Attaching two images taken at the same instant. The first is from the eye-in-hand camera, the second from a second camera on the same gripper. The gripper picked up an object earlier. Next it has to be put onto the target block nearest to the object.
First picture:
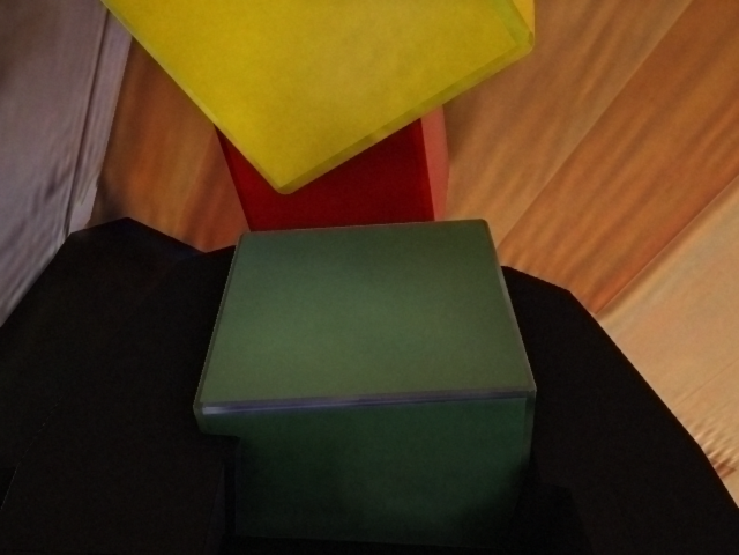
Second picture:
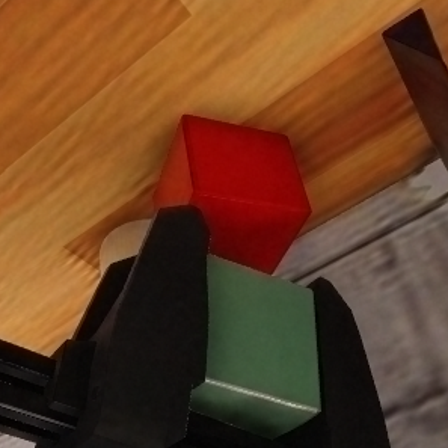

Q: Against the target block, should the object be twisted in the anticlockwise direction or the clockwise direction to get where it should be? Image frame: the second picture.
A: anticlockwise
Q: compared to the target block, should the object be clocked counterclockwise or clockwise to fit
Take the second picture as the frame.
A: counterclockwise
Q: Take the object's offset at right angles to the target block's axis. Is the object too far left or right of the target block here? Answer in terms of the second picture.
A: left
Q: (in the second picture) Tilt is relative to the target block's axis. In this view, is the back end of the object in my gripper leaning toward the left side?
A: Yes
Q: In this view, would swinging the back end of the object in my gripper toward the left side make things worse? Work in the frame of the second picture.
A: Yes
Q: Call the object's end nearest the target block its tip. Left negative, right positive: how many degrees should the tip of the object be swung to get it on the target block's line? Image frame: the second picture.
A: -10°
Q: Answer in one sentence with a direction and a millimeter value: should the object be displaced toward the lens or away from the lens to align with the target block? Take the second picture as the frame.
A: It should be displaced 7.7 mm away from the lens.
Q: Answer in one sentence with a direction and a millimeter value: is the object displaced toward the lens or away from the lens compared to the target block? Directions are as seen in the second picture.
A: It is displaced 7.7 mm toward the lens.
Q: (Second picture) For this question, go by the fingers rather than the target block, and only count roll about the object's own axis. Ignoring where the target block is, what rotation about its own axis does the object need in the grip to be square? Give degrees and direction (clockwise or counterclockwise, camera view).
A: 10° clockwise
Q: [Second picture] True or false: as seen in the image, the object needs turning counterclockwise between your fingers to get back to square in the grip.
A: False
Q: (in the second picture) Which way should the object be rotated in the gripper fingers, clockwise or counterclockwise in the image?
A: Clockwise
